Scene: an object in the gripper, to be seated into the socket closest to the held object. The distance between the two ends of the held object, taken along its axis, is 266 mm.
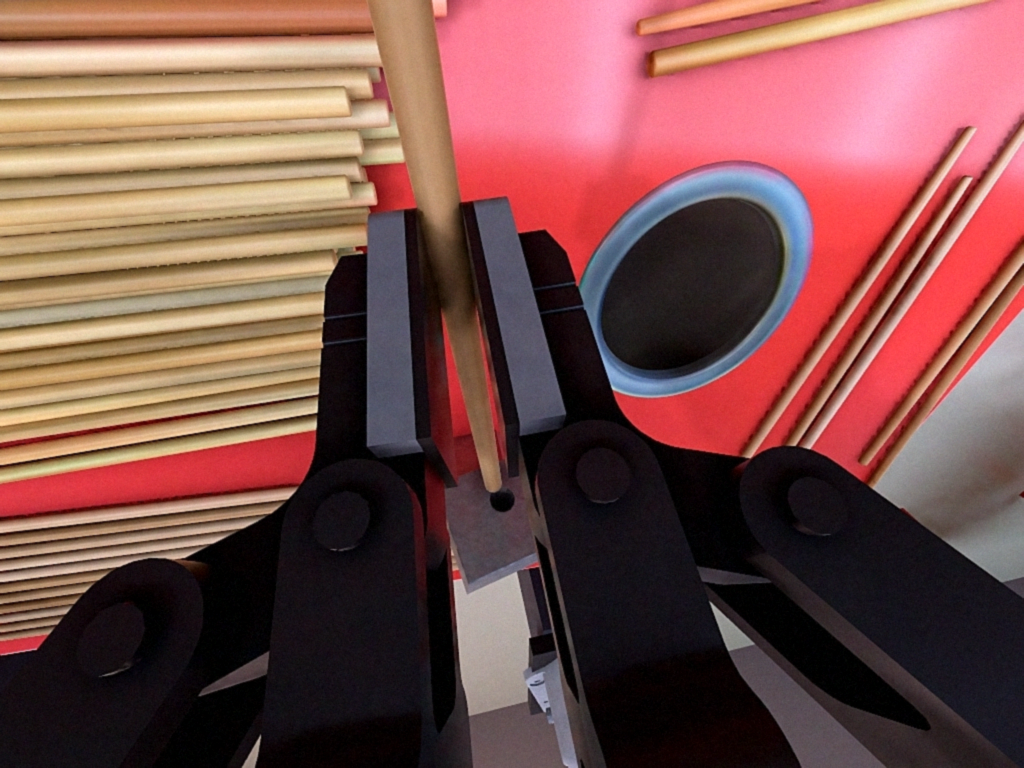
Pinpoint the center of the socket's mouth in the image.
[502, 499]
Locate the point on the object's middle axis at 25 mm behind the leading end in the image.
[488, 460]
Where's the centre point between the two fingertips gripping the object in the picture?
[452, 282]
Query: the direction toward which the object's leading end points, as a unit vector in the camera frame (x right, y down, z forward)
[0.03, 0.53, 0.85]
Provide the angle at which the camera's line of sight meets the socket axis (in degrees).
17
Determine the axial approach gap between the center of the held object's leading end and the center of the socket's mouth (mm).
2
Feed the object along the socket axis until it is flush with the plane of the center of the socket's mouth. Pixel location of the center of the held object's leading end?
[492, 486]
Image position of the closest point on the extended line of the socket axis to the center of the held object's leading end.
[502, 497]
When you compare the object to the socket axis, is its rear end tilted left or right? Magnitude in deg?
8° left
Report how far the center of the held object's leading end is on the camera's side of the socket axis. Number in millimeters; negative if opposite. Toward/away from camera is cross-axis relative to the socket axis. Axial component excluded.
-4
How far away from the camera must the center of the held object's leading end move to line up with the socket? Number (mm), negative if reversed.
-4
